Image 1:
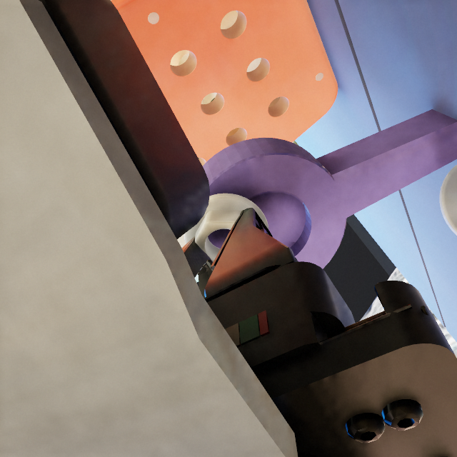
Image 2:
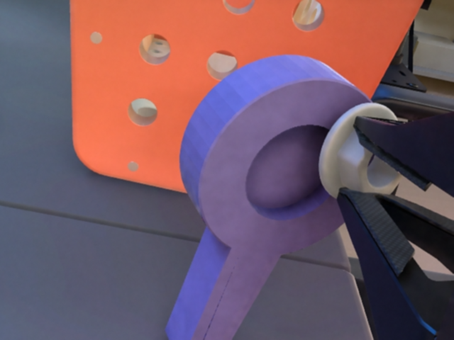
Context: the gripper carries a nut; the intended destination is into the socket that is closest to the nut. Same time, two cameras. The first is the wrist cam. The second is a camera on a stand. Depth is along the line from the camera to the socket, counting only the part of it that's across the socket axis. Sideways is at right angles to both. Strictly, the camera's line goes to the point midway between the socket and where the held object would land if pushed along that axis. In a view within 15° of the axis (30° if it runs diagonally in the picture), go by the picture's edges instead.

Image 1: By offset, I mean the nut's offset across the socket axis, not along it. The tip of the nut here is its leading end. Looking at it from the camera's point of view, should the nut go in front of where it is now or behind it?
behind

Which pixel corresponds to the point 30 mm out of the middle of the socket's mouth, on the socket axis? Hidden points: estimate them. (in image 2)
(342, 226)

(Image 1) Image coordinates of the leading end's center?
(226, 231)

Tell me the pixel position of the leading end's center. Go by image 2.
(357, 151)

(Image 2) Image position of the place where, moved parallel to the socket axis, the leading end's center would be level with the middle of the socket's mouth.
(346, 141)

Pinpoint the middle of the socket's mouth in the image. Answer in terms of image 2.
(296, 174)

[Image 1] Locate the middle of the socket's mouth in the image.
(269, 231)

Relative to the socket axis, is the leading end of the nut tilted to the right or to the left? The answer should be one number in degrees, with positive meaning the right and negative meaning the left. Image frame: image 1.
+11

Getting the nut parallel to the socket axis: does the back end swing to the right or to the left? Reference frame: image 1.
right

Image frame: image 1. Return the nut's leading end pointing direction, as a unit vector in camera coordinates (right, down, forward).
[0.05, -0.45, 0.89]

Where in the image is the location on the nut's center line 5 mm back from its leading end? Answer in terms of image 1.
(225, 237)

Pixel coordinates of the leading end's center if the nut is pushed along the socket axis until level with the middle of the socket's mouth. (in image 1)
(223, 223)

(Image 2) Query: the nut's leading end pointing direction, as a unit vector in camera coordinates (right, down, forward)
[-0.52, -0.35, 0.78]

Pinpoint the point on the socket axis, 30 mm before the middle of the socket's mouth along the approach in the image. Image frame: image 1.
(289, 271)

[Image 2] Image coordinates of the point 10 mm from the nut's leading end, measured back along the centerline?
(380, 162)

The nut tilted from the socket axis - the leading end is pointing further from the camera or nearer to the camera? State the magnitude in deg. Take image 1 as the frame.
6° further

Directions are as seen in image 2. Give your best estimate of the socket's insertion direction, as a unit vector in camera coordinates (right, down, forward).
[-0.36, -0.50, 0.78]
